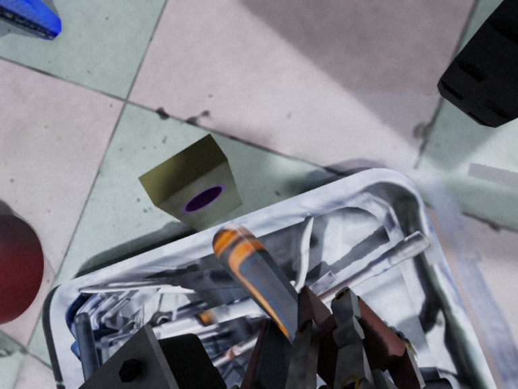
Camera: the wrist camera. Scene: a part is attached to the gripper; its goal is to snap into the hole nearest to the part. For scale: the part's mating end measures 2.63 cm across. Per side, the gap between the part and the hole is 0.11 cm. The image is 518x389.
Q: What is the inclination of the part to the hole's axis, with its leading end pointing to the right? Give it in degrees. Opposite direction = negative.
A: -7

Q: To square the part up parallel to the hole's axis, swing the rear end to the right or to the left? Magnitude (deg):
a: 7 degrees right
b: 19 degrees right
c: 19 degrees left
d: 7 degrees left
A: d

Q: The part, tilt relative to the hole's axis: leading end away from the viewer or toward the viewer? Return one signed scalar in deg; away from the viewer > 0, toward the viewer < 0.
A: 4

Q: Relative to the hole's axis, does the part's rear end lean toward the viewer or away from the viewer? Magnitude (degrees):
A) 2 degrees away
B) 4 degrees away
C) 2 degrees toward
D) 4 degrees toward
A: D

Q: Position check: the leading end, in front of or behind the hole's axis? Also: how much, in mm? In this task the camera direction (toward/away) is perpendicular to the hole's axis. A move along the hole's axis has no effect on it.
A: Can't tell exactly from this view: somewhere between 4 mm in front and 6 mm behind. I'd look again from closer, or from another side.

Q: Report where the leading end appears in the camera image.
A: [221, 229]

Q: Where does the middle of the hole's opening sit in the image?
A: [204, 199]

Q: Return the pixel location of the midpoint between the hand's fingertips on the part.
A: [295, 319]

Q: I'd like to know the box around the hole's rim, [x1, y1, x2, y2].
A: [185, 186, 222, 211]

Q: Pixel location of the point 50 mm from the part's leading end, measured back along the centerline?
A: [271, 289]

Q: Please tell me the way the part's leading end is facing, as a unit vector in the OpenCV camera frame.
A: [-0.65, -0.71, 0.27]

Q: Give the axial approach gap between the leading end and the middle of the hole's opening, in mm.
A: 24 mm

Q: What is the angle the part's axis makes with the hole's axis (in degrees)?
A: 8 degrees
